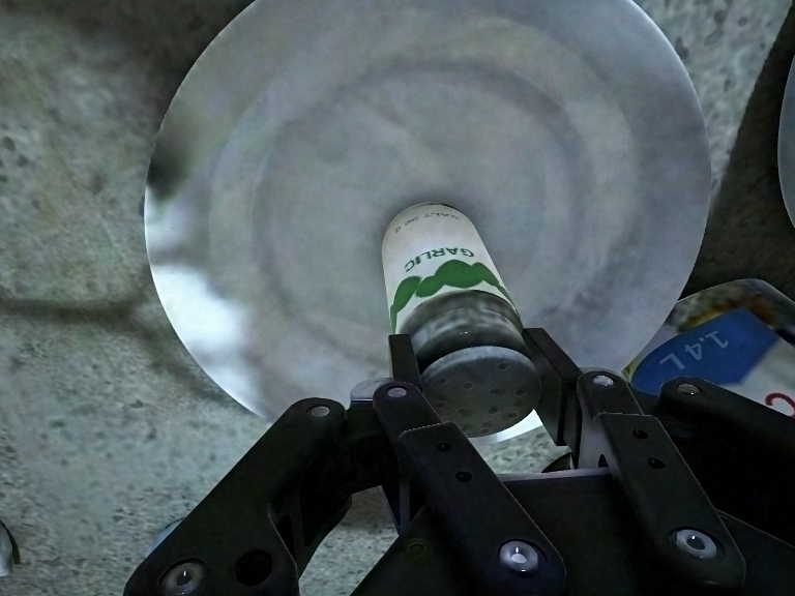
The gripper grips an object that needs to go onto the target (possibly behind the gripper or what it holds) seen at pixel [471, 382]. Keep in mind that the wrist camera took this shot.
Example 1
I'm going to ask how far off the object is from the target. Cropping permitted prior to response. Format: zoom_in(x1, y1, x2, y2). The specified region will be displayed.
zoom_in(350, 270, 580, 500)
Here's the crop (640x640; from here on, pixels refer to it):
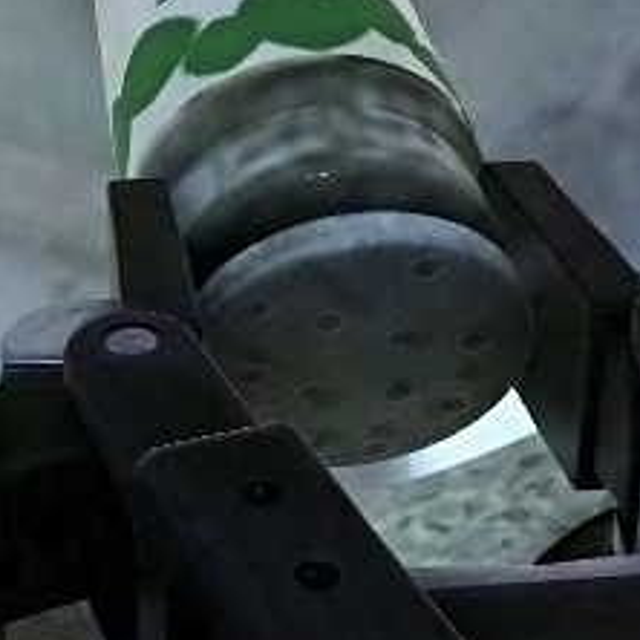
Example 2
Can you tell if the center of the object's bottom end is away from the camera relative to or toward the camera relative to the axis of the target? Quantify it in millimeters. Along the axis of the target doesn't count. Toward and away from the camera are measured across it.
toward, 2 mm
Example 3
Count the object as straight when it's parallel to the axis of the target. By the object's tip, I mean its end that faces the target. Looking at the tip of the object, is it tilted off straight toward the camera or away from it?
Toward
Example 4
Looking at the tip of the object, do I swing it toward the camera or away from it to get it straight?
Away
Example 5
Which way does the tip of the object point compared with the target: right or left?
Right
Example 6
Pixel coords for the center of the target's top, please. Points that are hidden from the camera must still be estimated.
[338, 313]
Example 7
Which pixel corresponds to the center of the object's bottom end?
[348, 330]
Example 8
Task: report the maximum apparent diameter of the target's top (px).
359 px
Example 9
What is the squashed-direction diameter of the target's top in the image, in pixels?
262 px
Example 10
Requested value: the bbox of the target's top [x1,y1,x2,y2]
[161, 168, 515, 439]
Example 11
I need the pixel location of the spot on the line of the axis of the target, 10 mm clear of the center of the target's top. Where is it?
[357, 375]
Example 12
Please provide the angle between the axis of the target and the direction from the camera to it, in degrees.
43.9°
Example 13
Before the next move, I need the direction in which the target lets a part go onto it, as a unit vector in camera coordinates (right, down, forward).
[-0.09, -0.54, 0.84]
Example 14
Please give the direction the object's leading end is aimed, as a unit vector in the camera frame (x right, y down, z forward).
[-0.08, -0.65, 0.76]
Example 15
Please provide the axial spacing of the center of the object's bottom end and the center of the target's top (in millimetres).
5 mm
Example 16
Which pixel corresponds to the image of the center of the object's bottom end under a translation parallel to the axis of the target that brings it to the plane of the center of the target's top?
[338, 299]
